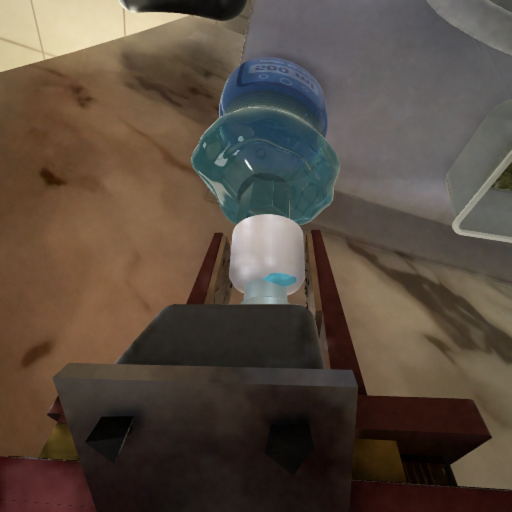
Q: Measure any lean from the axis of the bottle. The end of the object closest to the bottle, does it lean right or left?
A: It leans left.

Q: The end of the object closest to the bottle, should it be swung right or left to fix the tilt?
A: It should be swung right.

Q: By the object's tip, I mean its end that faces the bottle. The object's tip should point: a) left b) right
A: b

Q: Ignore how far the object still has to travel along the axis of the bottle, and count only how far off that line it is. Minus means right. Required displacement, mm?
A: 2 mm

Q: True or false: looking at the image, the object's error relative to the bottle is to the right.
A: True

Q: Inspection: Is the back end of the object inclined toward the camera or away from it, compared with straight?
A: The back end is inclined 13° away from the camera.

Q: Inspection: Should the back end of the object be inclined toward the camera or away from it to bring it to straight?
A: The back end should be inclined 13° toward the camera.
